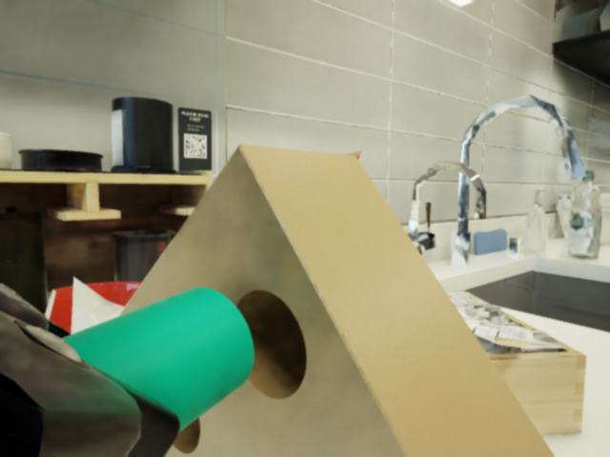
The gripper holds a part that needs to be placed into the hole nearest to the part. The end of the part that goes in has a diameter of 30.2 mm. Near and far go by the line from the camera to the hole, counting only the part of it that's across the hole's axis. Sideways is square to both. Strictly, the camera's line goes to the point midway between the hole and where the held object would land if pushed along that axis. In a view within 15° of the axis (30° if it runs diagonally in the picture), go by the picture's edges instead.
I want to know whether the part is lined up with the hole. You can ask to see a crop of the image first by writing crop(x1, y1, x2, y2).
crop(60, 107, 410, 457)
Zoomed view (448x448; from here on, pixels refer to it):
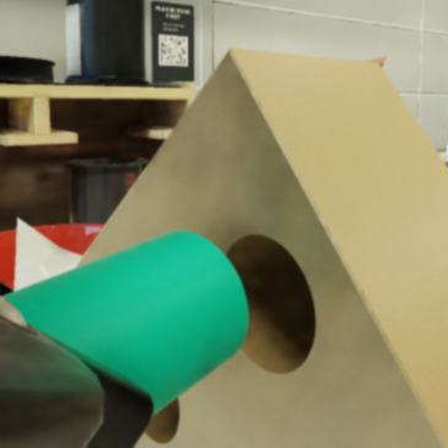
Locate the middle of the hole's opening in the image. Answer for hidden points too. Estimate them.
[263, 303]
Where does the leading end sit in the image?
[195, 296]
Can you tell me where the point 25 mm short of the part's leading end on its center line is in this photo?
[92, 354]
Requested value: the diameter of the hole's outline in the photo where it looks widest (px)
143 px
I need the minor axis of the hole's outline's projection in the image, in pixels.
89 px
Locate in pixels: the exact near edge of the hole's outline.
[309, 288]
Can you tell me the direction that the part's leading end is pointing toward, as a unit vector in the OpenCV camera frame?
[0.52, -0.18, 0.84]
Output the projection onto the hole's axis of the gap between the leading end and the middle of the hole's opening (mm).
14 mm
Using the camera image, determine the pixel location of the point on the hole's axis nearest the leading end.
[214, 322]
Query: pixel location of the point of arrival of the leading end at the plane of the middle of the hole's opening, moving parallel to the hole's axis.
[243, 280]
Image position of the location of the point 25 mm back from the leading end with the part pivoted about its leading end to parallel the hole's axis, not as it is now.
[77, 334]
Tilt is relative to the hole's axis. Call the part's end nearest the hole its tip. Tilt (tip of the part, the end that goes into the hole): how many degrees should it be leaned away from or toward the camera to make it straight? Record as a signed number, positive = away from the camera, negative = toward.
-7.0°
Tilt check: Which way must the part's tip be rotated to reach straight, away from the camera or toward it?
The tip must be rotated 7.0° toward the camera.
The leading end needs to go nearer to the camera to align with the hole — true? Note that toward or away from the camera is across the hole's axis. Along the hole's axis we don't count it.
yes
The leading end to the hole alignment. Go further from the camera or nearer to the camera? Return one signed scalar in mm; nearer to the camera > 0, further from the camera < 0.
+4
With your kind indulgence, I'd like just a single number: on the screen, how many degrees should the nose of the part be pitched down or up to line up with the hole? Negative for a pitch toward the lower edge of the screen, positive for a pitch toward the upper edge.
-9.7°
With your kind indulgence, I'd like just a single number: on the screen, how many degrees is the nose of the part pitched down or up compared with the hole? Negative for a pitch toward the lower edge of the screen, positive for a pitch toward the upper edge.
+9.7°
